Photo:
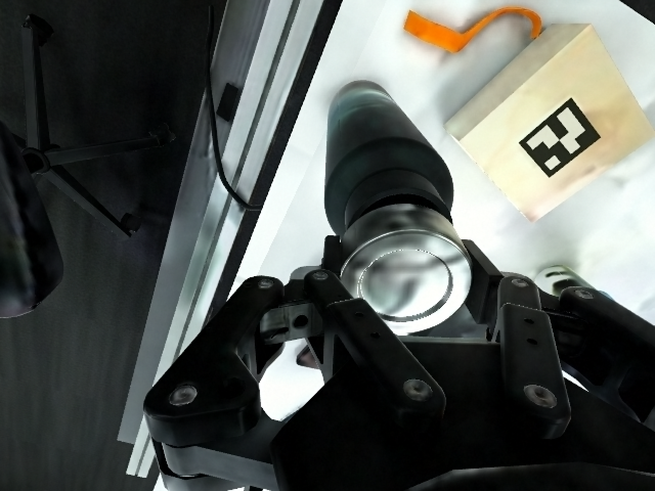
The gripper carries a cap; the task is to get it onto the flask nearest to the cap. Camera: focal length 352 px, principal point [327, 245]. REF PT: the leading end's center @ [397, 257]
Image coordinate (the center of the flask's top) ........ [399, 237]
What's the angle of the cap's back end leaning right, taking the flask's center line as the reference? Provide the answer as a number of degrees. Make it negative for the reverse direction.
-1
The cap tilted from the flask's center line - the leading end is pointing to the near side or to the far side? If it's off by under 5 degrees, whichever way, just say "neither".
neither
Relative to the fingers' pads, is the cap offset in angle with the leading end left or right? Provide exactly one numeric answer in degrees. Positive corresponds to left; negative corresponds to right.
0
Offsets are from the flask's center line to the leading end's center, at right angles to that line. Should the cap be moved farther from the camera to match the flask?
No
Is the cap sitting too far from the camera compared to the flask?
Yes
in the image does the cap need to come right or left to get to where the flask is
right
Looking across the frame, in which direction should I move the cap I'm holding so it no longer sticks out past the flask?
To the right.
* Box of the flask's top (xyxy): [346, 187, 454, 279]
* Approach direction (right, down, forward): [0.01, -0.53, 0.85]
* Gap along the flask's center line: 2.6 mm
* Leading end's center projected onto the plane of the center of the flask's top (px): [396, 254]
